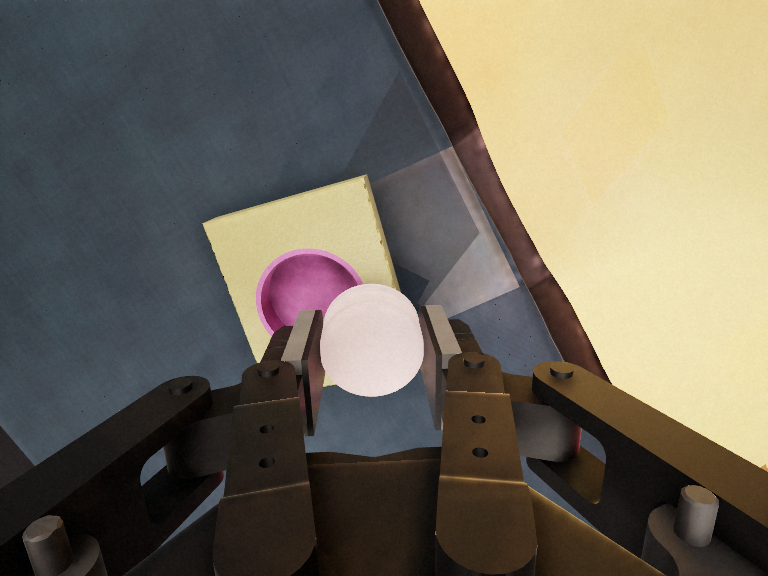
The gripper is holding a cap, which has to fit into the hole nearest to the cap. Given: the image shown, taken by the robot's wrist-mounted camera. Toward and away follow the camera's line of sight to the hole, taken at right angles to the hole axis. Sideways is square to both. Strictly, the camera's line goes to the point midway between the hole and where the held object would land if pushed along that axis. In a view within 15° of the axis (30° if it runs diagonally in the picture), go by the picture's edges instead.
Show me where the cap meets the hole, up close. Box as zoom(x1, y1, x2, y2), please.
zoom(160, 150, 580, 570)
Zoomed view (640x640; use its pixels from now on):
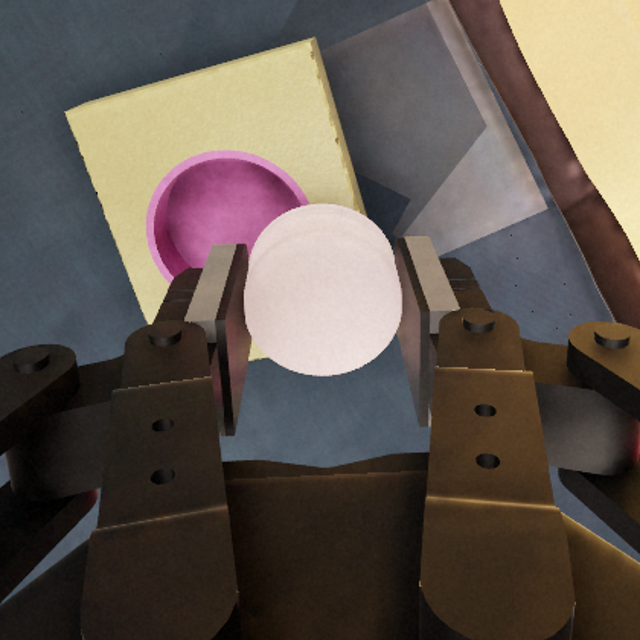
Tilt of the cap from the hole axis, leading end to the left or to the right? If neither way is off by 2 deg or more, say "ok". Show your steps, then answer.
Leading end at (322, 272)
10 mm back along its center line: (322, 293)
If it were straight, that would be at (317, 291)
The difference has a component of 5.2 px to the right
At about 4.87 px/mm, that's 5.2 / 4.87 = 1.1 mm
Its tail end leans asin(1.1 / 10) = 6° that way, so its leading end points to the left
Answer: left
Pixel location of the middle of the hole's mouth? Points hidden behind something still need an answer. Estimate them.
(230, 234)
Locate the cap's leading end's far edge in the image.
(296, 333)
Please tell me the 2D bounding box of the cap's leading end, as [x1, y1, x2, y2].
[248, 203, 395, 337]
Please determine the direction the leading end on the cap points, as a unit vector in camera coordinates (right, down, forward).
[-0.04, -0.34, 0.94]
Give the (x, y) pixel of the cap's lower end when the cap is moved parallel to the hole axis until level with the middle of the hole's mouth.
(323, 267)
